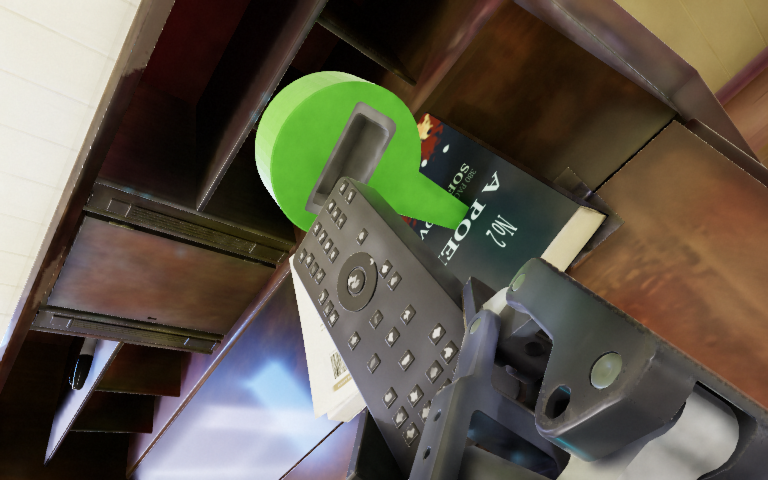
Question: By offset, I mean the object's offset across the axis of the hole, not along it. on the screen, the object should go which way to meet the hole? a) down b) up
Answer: b

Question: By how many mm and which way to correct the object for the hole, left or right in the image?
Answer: 26.8 mm right

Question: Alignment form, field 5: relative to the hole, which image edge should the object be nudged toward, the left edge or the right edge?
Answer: Right edge

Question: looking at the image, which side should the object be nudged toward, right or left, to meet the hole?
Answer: right

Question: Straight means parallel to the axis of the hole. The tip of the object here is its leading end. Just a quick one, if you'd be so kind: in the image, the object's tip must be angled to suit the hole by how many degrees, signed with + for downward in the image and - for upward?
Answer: +8°

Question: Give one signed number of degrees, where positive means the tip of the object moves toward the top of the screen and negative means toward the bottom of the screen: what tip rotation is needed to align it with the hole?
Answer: -8
